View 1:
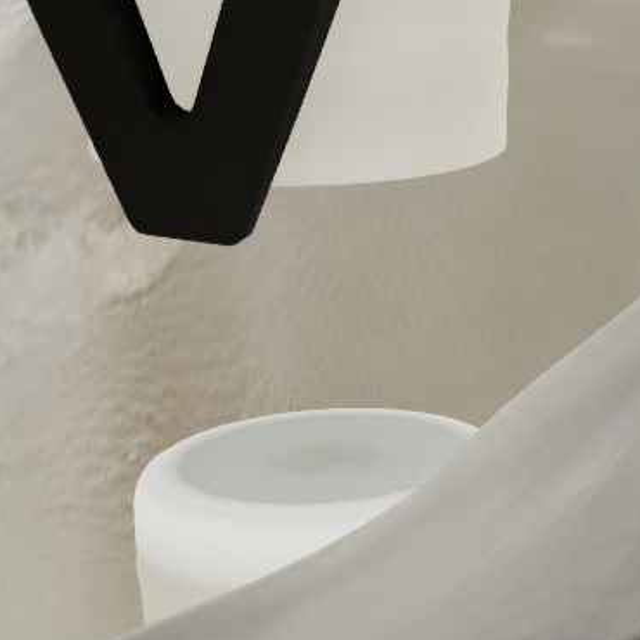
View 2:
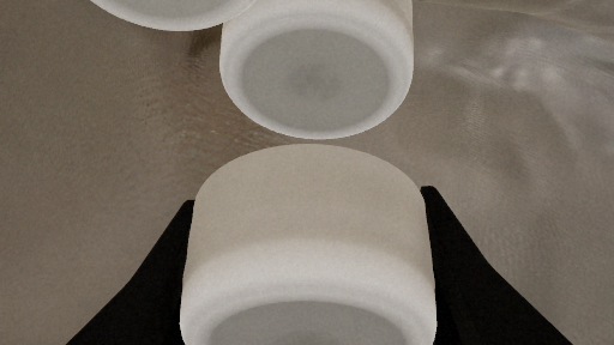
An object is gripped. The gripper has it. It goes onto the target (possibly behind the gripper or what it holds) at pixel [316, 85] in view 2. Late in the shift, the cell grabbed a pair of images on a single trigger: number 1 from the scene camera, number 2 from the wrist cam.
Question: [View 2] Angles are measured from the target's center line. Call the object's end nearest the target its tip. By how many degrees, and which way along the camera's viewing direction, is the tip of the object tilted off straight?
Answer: 5° away from the camera
